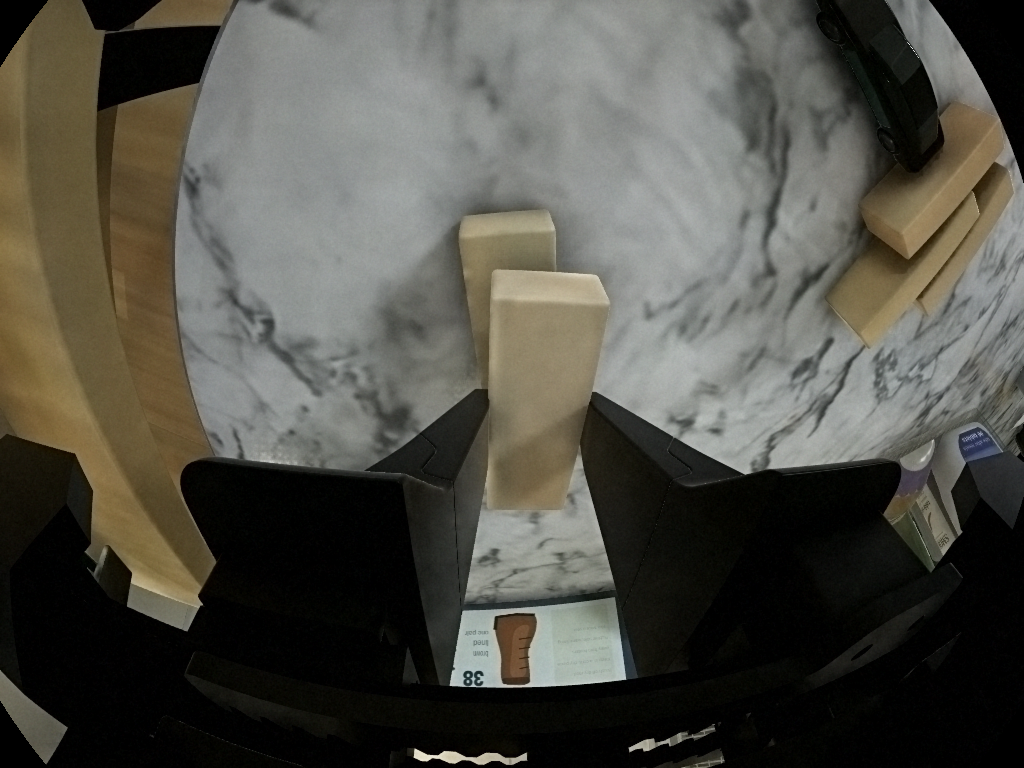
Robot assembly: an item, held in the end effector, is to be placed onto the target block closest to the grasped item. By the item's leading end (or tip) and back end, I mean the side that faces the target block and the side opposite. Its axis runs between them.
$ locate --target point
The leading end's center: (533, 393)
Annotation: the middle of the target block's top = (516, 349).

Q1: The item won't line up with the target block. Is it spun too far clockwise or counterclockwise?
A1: It's spun 7° too far clockwise.
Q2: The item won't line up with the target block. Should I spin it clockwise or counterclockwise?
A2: Spin it 7° counterclockwise.
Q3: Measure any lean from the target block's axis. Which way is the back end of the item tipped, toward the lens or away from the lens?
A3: Toward the lens
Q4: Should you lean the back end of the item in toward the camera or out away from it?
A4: away
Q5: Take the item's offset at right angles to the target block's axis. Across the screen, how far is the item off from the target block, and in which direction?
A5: 4 mm to the right
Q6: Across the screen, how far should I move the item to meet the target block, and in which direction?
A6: 4 mm to the left
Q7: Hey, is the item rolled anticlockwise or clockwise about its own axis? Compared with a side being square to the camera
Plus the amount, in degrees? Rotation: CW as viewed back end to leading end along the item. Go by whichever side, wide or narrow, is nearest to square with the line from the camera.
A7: 9° clockwise
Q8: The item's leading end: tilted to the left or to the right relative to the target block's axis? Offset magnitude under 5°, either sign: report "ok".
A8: ok
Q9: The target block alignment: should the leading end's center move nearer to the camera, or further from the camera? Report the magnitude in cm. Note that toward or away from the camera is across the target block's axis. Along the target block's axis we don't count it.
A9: 0.7 cm nearer
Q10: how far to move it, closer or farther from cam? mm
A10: closer, 7 mm
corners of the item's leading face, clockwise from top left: (492, 267), (598, 273), (559, 476), (487, 475)
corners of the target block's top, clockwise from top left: (456, 235), (557, 227), (557, 428), (489, 434)
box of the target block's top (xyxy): [456, 227, 557, 434]
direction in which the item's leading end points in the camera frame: [-0.02, -0.63, 0.77]
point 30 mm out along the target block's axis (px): (522, 426)
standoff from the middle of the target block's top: 1.2 cm
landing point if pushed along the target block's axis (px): (530, 365)
